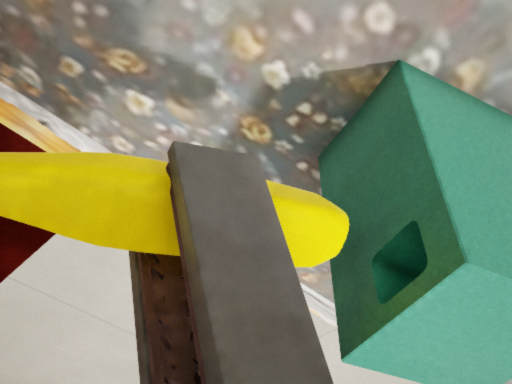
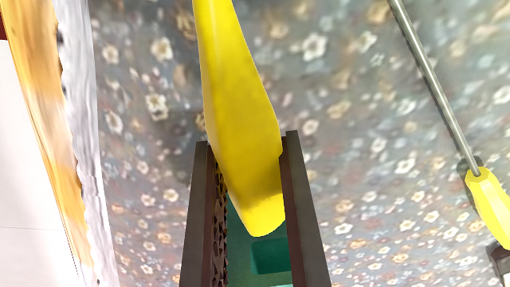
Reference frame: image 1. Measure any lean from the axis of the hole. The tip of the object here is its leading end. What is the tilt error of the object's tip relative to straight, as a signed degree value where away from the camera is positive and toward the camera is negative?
+9.5°
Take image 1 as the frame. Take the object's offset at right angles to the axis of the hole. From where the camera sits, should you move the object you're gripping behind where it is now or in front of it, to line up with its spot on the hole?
In front
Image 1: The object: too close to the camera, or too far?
Too far
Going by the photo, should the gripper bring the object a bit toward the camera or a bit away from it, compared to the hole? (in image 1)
A bit toward the camera, 3.5 mm.
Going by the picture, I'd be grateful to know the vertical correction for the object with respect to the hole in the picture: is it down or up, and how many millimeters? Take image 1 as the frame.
Down, 1.8 mm
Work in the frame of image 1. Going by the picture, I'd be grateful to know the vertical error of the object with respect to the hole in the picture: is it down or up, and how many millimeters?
Up, 1.8 mm
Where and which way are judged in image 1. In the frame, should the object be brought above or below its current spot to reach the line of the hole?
Below
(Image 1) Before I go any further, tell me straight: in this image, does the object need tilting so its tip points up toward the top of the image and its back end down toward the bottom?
No
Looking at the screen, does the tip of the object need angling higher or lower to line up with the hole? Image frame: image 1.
Lower
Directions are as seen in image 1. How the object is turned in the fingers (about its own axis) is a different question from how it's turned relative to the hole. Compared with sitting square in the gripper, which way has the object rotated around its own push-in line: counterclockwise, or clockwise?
It has rotated counterclockwise, by 27.2 degrees.
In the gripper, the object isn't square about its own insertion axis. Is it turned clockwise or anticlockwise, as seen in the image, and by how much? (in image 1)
anticlockwise, 27.2°
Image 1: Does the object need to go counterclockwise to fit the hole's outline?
No
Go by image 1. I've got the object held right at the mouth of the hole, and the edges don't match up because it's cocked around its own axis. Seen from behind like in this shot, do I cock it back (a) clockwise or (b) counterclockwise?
a
